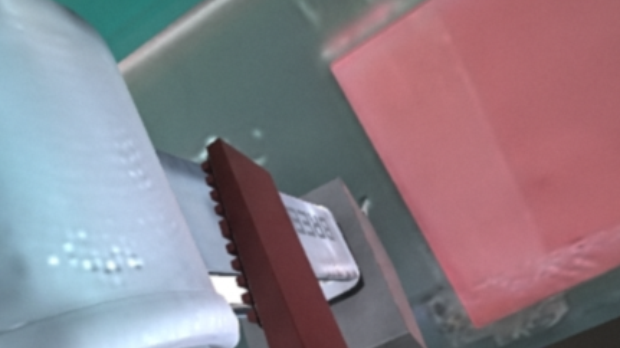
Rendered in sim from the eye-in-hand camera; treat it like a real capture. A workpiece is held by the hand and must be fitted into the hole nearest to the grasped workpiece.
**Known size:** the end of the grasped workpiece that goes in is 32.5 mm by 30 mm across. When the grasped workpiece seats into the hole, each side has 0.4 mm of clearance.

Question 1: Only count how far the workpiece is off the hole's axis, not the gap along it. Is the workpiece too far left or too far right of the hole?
right

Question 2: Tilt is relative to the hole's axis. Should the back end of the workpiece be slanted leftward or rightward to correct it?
It should be slanted rightward.

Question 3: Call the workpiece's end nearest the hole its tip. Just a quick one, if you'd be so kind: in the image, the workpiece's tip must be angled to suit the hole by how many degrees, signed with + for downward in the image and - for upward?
+16°

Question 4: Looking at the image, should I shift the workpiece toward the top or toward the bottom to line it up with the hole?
Shift it toward the top of the image.

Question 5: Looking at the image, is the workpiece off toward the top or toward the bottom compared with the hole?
It's off toward the bottom of the image.

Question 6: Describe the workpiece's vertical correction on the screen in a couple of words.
Move it up
